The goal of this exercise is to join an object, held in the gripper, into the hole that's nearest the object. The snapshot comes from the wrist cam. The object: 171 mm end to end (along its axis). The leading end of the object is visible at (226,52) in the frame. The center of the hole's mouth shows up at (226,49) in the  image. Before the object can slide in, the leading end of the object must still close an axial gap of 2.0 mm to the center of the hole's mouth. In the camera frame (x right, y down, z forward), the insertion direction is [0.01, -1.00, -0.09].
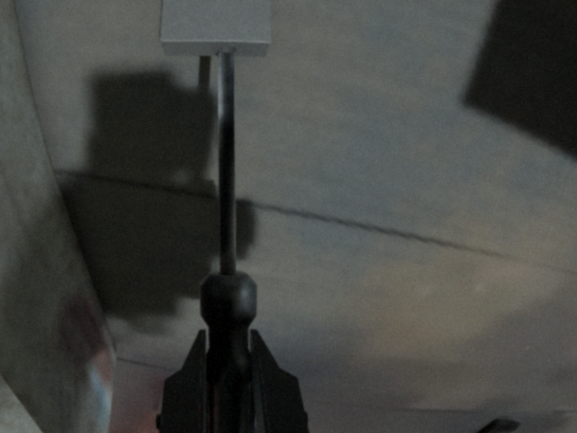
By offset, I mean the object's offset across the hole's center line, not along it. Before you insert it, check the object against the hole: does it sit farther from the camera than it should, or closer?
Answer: Closer
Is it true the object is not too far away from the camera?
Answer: Yes
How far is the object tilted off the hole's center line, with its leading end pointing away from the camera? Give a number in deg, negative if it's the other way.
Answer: -4
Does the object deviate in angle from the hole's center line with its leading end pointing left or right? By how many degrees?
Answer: 0°
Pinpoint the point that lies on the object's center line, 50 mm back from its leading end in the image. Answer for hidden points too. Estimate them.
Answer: (224,192)
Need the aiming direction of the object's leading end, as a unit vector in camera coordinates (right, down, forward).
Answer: [0.01, -0.99, -0.15]
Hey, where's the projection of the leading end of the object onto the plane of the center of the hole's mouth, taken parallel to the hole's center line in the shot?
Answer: (226,47)
